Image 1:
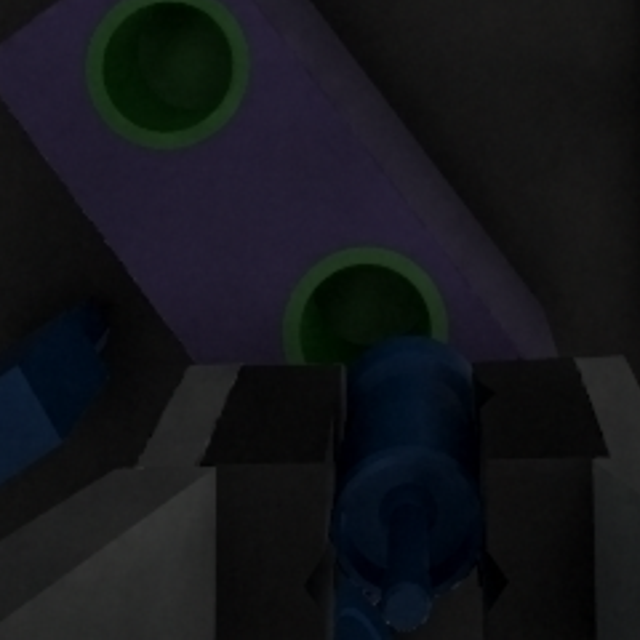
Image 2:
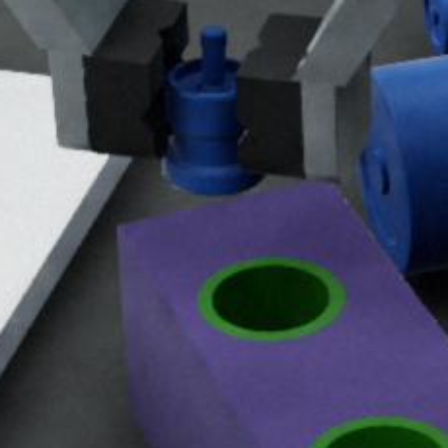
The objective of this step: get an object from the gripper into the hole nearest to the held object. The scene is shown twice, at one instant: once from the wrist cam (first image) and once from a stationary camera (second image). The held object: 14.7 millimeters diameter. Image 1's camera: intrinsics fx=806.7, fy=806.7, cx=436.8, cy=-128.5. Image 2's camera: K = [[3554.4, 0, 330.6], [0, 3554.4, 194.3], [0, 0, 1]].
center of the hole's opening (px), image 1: (365, 331)
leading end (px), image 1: (410, 402)
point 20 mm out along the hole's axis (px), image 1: (351, 427)
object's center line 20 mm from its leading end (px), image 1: (406, 580)
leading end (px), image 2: (214, 173)
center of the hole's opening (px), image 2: (270, 298)
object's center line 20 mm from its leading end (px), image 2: (213, 45)
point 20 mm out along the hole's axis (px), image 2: (266, 182)
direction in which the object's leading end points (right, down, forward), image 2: [0.00, 0.89, 0.46]
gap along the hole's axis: 23 mm
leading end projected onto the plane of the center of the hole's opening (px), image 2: (221, 307)
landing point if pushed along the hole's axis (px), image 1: (413, 298)
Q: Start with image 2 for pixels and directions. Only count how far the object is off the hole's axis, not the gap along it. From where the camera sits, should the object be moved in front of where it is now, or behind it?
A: behind
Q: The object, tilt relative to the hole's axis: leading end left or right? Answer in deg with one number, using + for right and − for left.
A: -1.8
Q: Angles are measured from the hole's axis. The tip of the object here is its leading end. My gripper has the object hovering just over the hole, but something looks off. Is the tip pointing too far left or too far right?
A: Too far left.
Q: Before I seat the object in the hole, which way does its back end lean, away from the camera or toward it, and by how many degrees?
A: Away from the camera, by 5.3 degrees.
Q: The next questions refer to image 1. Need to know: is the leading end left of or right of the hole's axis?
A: right
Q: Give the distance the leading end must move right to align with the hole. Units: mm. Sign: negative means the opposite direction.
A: -6
